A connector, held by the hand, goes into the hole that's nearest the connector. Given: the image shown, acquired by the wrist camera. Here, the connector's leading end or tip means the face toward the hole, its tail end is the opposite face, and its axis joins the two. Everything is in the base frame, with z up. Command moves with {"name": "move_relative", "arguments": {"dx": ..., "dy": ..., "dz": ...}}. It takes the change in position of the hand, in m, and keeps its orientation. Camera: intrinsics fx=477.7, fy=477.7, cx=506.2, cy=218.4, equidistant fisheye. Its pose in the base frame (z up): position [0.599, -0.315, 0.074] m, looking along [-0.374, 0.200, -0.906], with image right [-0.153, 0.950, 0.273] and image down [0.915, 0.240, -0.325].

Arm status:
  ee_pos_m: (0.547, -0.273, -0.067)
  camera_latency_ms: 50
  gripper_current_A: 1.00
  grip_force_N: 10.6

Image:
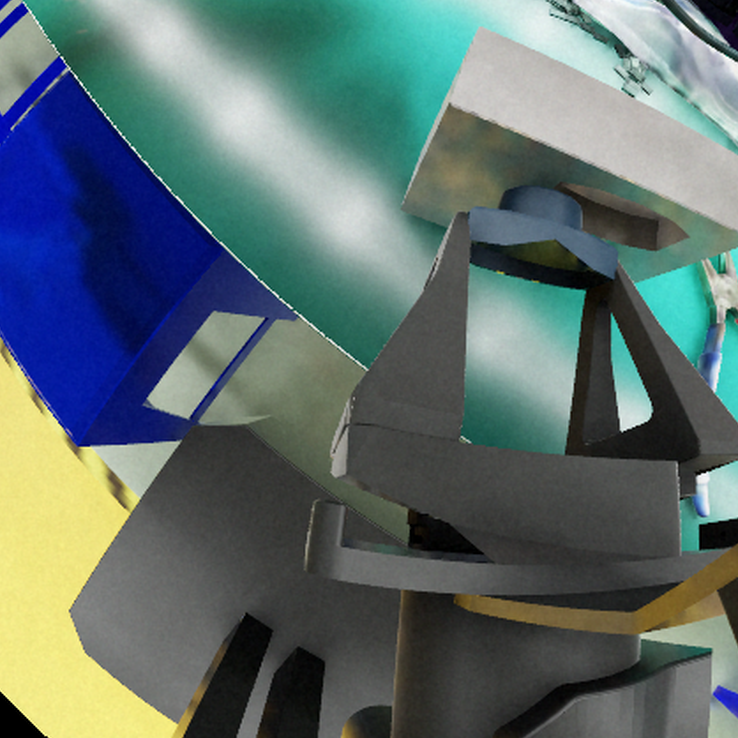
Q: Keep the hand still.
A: {"name": "move_relative", "arguments": {"dx": 0.000, "dy": 0.000, "dz": 0.000}}
